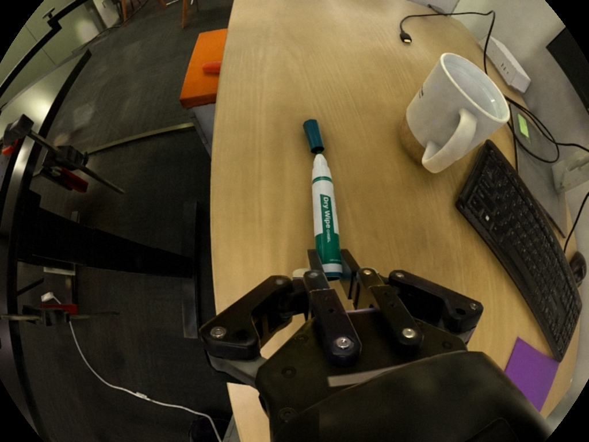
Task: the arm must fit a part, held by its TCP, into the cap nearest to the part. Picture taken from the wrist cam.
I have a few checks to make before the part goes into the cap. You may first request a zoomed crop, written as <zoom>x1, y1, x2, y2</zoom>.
<zoom>270, 110, 370, 210</zoom>
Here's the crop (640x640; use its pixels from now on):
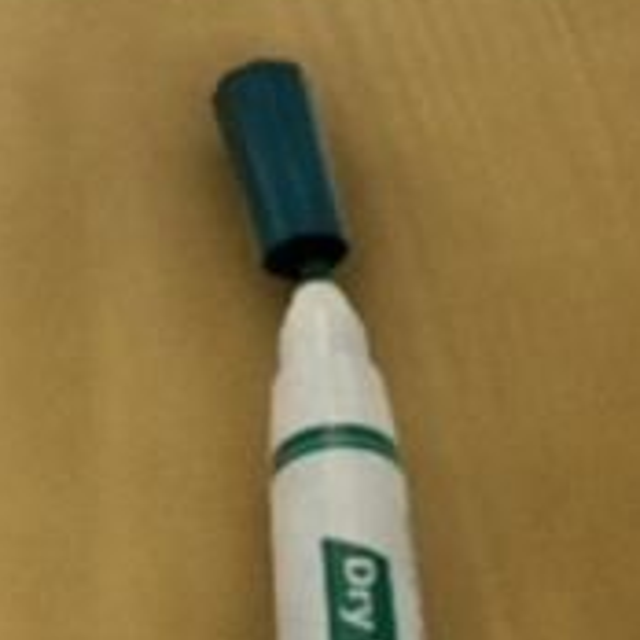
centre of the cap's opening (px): (305, 256)
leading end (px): (313, 263)
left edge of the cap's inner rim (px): (265, 266)
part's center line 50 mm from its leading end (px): (341, 542)
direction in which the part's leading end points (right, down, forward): [-0.01, -0.90, 0.45]
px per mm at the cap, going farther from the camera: 3.2
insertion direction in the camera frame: [-0.17, -0.95, 0.25]
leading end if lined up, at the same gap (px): (315, 295)
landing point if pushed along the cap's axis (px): (302, 223)

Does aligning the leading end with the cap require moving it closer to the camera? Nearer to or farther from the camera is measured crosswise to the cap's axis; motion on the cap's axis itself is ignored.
no

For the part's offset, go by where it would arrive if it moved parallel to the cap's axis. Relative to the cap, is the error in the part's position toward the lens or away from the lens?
Toward the lens

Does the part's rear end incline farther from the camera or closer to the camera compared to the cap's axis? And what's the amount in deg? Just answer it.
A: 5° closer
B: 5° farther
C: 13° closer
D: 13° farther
C
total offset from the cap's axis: 10 mm
